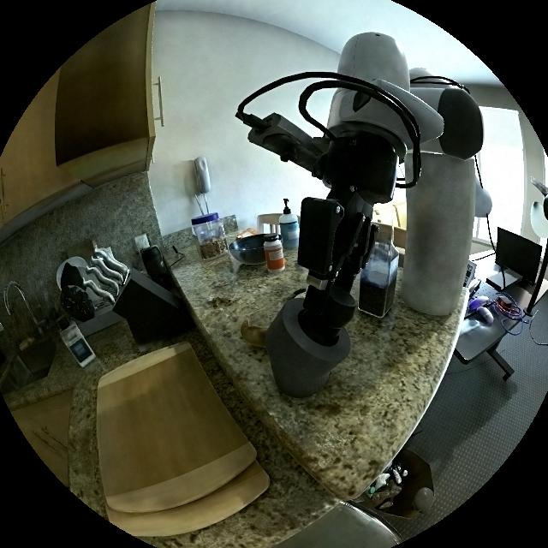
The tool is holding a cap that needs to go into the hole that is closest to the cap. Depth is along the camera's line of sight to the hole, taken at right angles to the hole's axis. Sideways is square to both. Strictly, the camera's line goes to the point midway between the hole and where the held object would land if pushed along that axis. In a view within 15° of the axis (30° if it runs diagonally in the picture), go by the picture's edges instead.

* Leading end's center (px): [321, 323]
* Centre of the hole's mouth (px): [319, 326]
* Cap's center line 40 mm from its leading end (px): [338, 295]
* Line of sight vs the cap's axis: 60°
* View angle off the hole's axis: 57°
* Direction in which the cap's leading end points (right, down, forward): [-0.36, 0.83, 0.41]
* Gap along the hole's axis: 3.6 mm
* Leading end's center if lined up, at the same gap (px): [320, 324]
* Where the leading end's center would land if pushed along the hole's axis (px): [319, 325]
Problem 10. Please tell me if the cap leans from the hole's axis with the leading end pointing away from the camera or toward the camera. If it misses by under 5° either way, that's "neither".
neither
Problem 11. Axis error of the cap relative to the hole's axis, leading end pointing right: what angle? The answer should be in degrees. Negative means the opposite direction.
6
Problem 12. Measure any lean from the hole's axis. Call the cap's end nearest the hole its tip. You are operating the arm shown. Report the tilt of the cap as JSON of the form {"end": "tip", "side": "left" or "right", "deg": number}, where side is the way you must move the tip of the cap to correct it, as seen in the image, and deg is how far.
{"end": "tip", "side": "left", "deg": 6}
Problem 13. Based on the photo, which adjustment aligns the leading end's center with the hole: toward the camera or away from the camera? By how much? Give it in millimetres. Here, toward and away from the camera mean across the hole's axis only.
Toward, 2.5 mm
